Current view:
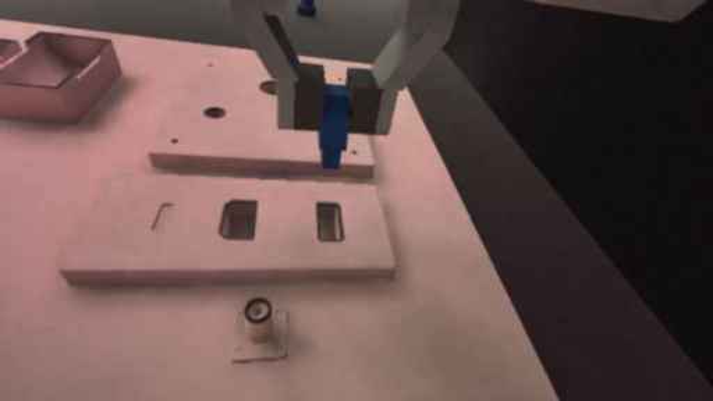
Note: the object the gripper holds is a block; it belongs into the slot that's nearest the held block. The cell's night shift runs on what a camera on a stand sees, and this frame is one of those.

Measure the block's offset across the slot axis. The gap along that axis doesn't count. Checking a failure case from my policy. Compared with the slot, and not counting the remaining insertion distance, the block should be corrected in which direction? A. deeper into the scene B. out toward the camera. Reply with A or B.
B
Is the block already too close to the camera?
No
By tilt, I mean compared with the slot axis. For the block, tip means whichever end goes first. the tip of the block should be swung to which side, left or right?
left
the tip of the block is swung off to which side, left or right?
right
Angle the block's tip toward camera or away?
away
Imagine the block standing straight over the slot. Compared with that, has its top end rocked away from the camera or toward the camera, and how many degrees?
Away from the camera, 4 degrees.
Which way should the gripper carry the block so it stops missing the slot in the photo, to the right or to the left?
It should carry it to the right.
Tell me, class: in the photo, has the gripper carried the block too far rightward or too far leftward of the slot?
It has carried it too far leftward.
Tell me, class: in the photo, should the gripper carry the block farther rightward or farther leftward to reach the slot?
It should carry it farther rightward.
